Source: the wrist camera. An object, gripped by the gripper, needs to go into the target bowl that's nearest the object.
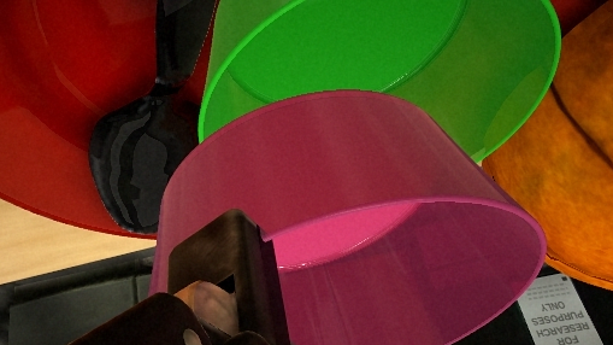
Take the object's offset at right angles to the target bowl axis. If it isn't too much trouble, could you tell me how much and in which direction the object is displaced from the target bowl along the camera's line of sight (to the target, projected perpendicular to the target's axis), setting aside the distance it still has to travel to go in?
6.0 mm away from the camera
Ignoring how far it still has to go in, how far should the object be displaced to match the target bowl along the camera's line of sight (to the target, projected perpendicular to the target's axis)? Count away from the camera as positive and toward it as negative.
-6.0 mm
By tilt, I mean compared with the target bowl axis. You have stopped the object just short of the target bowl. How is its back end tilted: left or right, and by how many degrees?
Right, 3°
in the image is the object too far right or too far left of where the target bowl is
too far left
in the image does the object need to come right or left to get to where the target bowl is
right
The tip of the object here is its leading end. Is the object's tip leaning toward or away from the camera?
It's leaning away from the camera.
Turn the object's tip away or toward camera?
toward
